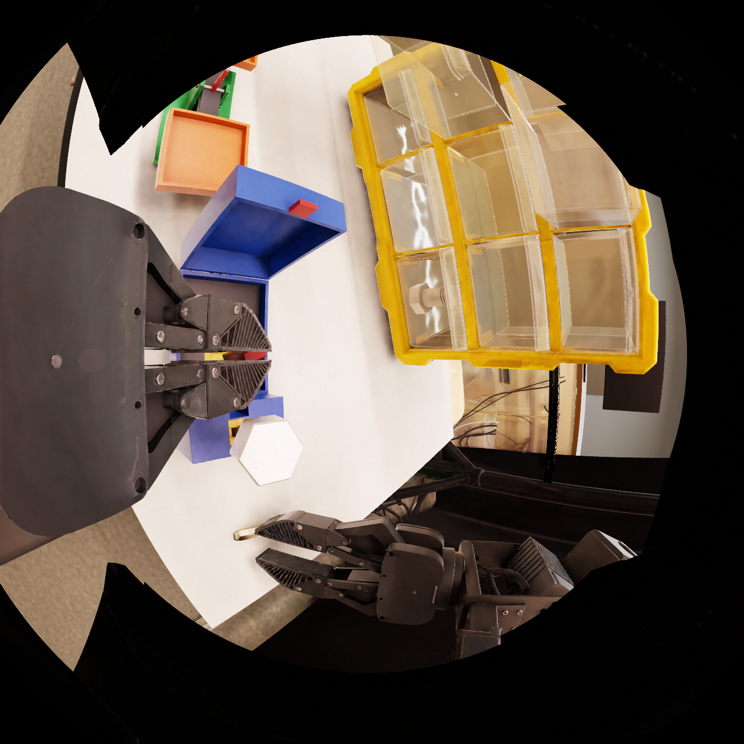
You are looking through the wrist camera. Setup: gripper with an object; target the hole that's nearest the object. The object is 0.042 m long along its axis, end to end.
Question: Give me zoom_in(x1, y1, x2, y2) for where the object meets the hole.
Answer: zoom_in(170, 300, 270, 400)
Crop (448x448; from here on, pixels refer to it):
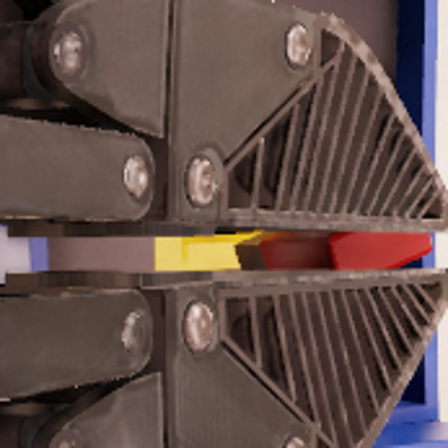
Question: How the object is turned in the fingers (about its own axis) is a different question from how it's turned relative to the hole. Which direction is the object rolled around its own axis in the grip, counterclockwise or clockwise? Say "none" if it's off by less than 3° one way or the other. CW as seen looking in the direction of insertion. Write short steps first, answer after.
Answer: Across its leading end, its midline runs from [262, 232] to [270, 258]
Square in the fingers, that would run from [266, 231] to [266, 258]
So it's rolled about 20° counterclockwise
Answer: counterclockwise
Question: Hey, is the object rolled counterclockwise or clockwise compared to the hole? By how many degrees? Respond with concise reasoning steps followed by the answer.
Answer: Across its leading end, its midline runs from [262, 232] to [270, 258]
Matched to the hole, that would run from [266, 231] to [266, 258]
So it's rolled about 20° counterclockwise
Answer: 20° counterclockwise
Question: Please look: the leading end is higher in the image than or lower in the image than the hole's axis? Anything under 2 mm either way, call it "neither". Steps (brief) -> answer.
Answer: Leading end at [266, 245], hole at [223, 217]
Gap along the axis ≈ 18.8 mm
Pushed straight in, it lands at [223, 245]
Its miss has a component of 28.5 px down in the image
Scale that way ≈ 5.88 px/mm
Offset = 28.5 / 5.88 = 4.8 mm
Answer: lower
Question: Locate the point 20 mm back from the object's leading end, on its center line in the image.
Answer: [316, 245]
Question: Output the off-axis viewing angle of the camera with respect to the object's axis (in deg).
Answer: 23
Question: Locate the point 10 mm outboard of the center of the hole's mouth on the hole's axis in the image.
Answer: [245, 215]
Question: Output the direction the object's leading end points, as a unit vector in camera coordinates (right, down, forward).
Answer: [-0.75, -0.05, 0.66]
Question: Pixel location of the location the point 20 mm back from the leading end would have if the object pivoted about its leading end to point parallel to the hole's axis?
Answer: [319, 244]
